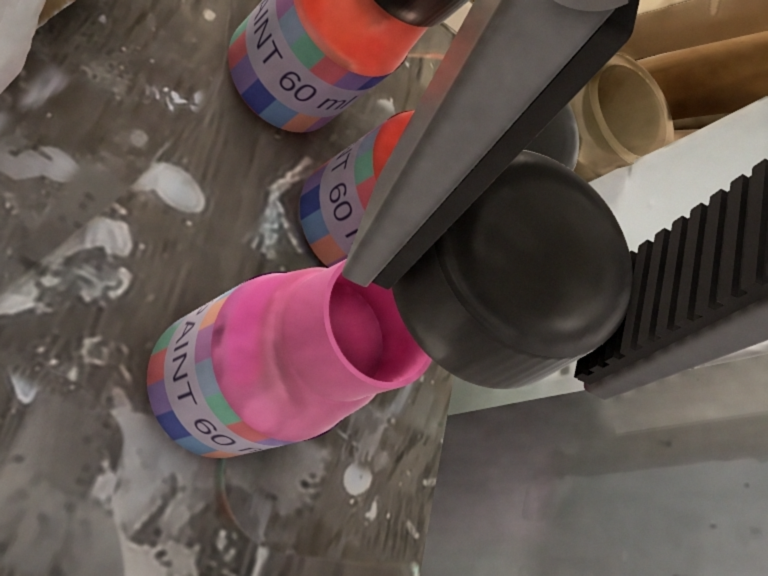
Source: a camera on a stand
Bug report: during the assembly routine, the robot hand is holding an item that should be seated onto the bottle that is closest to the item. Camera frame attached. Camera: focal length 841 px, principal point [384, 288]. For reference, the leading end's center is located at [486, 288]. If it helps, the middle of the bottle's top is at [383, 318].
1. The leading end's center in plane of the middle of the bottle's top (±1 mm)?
no
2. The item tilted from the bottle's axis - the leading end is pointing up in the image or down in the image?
down
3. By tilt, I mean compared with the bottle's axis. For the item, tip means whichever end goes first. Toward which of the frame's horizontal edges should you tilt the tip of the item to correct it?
Toward the top edge
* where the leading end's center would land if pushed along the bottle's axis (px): [379, 328]
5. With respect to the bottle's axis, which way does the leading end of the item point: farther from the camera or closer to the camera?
farther
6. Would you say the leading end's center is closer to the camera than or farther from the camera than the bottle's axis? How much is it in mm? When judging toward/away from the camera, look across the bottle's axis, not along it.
closer, 2 mm
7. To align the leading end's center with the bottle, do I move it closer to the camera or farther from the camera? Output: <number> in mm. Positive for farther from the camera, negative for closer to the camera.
2
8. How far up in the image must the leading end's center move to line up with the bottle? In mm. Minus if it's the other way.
2
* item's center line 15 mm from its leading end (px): [532, 251]
